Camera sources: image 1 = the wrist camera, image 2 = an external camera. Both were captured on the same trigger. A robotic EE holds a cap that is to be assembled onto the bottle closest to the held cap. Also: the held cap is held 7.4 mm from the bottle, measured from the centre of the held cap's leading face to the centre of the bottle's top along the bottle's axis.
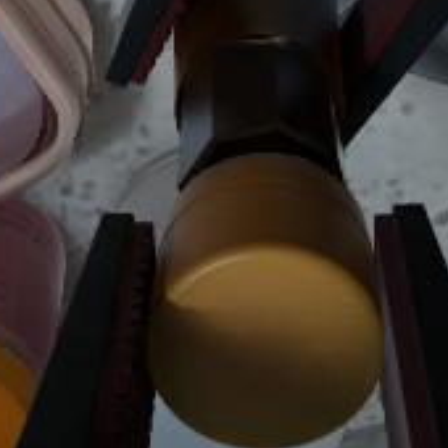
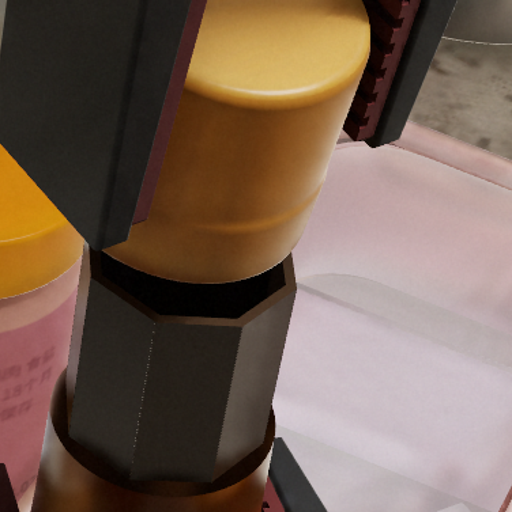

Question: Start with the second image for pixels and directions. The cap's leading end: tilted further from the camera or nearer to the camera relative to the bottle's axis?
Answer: further

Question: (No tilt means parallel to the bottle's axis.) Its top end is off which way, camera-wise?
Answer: Toward the camera.

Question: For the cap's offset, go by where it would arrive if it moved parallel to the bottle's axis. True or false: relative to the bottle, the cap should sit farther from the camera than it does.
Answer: False

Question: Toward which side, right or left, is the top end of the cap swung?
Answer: right

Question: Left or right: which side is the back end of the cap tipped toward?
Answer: Right

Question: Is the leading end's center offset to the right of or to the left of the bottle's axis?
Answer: left
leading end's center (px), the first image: (265, 245)
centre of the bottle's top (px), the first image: (264, 198)
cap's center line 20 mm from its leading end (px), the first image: (266, 309)
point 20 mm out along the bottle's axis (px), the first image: (268, 270)
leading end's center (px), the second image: (180, 190)
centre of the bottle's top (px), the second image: (191, 253)
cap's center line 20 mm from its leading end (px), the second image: (214, 76)
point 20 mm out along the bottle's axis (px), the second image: (212, 132)
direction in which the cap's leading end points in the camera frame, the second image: [-0.31, 0.64, 0.70]
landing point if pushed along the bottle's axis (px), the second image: (173, 234)
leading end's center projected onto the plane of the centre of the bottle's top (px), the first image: (264, 220)
